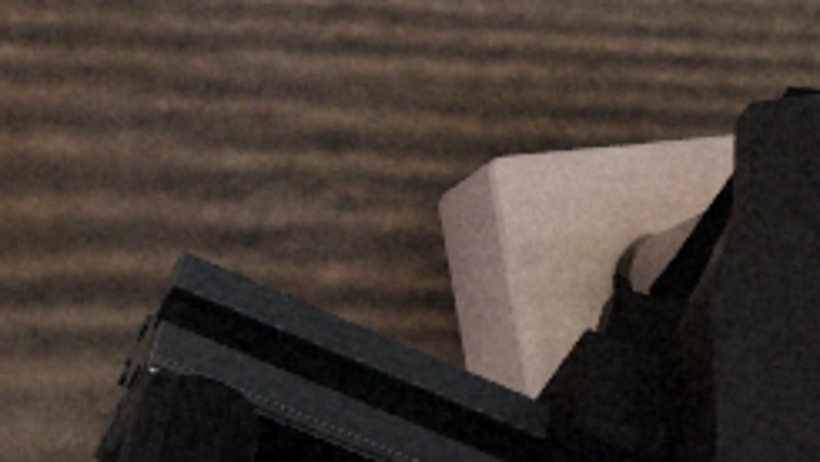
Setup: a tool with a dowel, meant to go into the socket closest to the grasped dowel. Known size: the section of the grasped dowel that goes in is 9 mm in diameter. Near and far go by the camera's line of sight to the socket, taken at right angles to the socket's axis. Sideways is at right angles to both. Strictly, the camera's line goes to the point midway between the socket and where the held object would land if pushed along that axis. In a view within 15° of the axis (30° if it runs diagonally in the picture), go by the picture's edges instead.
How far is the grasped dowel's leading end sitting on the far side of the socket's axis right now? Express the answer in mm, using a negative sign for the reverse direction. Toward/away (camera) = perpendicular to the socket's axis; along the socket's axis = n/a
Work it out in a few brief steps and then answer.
Leading end at (674, 279), socket at (664, 285)
Gap along the axis ≈ 3.2 mm
Pushed straight in, it lands at (660, 286)
Its miss has a component of 3.1 px closer to the camera
Scale that way ≈ 9.42 px/mm
Offset = 3.1 / 9.42 = 0.3 mm
Answer: -0.3
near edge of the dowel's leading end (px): (634, 298)
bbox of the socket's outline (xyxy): [616, 234, 712, 337]
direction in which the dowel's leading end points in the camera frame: [-0.39, 0.19, 0.90]
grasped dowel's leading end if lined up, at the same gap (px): (678, 278)
